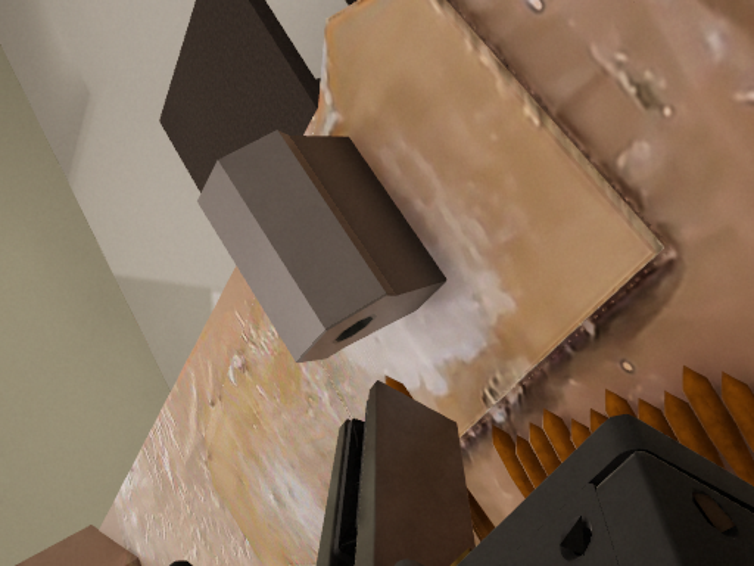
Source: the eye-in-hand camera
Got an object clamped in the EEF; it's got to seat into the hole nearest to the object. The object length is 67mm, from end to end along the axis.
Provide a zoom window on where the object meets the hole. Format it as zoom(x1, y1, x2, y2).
zoom(280, 260, 430, 410)
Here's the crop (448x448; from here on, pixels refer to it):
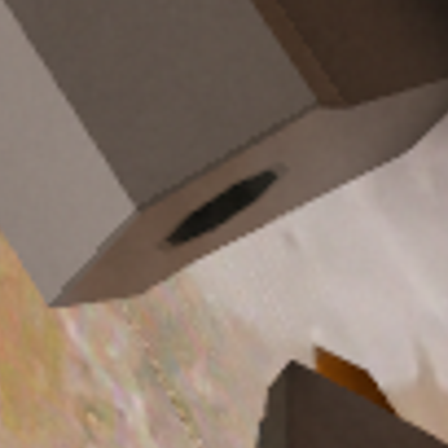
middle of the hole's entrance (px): (222, 208)
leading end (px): (313, 344)
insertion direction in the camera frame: [-0.54, -0.81, 0.24]
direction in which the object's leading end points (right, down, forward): [-0.53, -0.79, 0.32]
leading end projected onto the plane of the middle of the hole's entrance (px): (228, 212)
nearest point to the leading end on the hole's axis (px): (309, 341)
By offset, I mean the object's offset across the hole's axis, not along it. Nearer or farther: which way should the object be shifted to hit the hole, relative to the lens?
Nearer
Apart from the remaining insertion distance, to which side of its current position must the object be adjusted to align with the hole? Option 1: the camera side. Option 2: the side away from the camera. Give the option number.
1
